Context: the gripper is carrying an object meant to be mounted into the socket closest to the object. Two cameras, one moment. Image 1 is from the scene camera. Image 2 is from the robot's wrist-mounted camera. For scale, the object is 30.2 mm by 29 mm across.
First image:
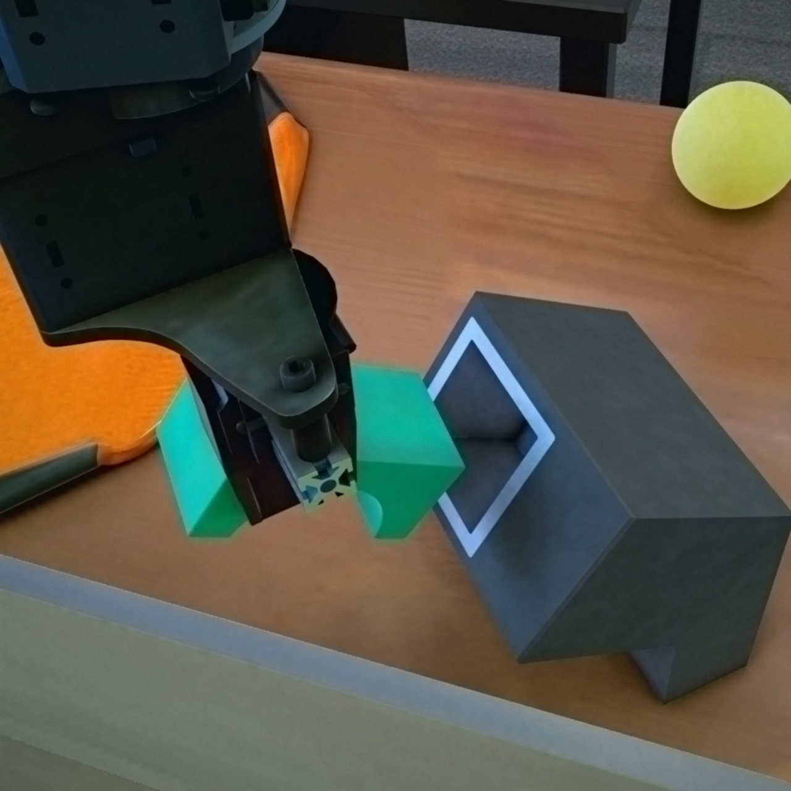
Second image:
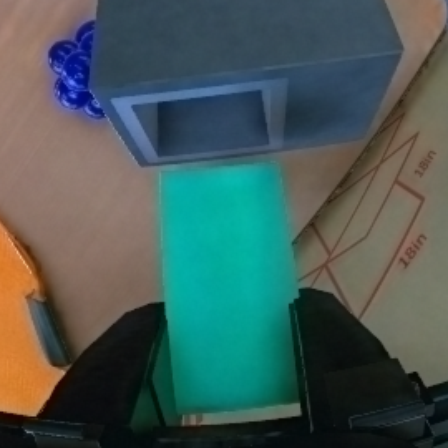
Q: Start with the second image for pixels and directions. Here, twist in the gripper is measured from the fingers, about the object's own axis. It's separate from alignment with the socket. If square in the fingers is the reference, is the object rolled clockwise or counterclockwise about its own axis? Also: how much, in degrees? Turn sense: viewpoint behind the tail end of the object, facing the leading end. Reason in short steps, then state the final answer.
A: Across its leading end, its midline runs from [165, 190] to [272, 181]
Square in the fingers, that would run from [167, 192] to [272, 179]
So it's rolled about 8° clockwise
So: Clockwise, 8°
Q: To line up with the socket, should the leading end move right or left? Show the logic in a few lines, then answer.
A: Leading end at [219, 186], socket at [207, 127]
Gap along the axis ≈ 16.0 mm
Pushed straight in, it lands at [214, 136]
Its miss has a component of 6.5 px right
Scale that way ≈ 3.44 px/mm
Offset = 6.5 / 3.44 = 1.9 mm
So: Left
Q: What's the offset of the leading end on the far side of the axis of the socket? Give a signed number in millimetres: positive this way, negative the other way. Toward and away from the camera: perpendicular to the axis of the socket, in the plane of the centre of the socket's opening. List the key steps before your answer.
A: The second image: leading end at [219, 186], socket at [207, 127]
The first image: leading end at [412, 455], socket at [471, 436]
Let g be the gap along the axis, d the offset away from the second image's camera, and s the offset to the right in the second image
s ≈ 1.9 mm
In the second image it looks 16.9 mm out along the axis: 0.89 g + 0.45 d = 16.9
In the first image it looks 5.4 mm across the axis (down is positive): 0.68 d + 0.73 s = 5.4
Solving: g = 16.0 mm, d = 5.9 mm
So: 5.9
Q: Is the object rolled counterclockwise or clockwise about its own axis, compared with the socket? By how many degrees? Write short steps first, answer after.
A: Across its leading end, its midline runs from [165, 190] to [272, 181]
Matched to the socket, that would run from [166, 192] to [272, 180]
So it's rolled about 5° clockwise
So: Clockwise, 5°
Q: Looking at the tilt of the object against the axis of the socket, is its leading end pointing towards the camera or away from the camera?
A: Away
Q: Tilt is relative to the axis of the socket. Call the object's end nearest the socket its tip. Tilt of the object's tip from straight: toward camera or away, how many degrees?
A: Away, 3°
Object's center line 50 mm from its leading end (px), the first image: [236, 444]
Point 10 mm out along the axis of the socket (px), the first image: [440, 435]
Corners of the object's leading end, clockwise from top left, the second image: [159, 169], [278, 160], [267, 199], [170, 207]
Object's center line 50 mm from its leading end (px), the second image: [237, 366]
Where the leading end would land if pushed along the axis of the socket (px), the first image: [462, 457]
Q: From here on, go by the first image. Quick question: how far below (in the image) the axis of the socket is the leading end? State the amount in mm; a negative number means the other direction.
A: 5.4
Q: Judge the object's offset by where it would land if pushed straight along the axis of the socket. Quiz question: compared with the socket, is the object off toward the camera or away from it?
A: Away from it
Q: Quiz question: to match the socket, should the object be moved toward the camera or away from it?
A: Toward it
